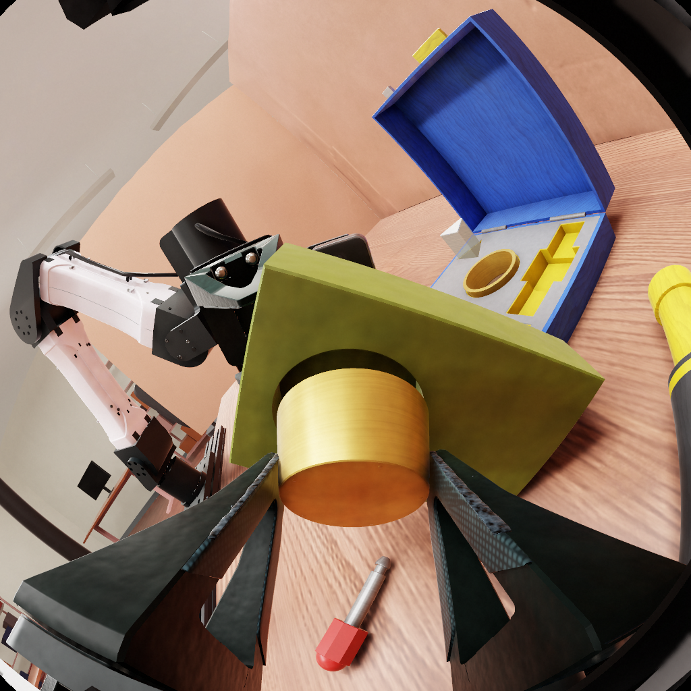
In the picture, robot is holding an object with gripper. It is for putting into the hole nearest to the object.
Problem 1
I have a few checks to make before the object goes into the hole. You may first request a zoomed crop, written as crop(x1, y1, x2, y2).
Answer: crop(210, 270, 490, 550)
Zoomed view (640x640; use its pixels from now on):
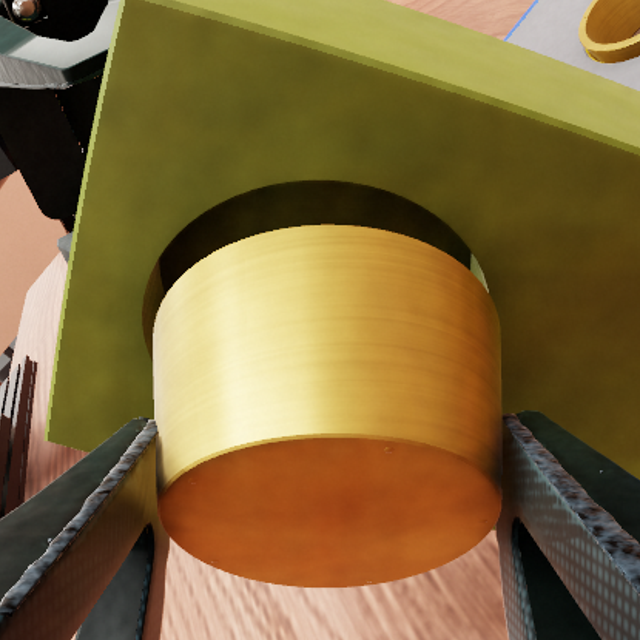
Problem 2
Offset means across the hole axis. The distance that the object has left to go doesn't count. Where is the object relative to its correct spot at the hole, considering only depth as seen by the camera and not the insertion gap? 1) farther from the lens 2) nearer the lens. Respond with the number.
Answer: 2
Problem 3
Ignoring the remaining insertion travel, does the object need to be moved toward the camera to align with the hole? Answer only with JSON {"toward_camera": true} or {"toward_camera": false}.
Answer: {"toward_camera": false}
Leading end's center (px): [327, 354]
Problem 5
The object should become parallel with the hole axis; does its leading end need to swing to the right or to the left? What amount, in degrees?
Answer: Left, 1°
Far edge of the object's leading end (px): [329, 446]
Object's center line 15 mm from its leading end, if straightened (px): [329, 428]
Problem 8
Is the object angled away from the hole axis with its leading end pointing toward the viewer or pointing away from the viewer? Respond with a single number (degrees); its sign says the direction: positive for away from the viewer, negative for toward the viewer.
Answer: -9
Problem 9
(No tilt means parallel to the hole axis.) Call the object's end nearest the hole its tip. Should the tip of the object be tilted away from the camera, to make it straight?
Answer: Yes
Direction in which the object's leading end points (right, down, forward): [0.00, -0.60, 0.80]
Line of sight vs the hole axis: 40°
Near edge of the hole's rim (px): [311, 179]
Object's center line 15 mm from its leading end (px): [328, 439]
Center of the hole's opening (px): [316, 335]
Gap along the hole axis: 8.6 mm
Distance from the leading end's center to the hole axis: 3.8 mm
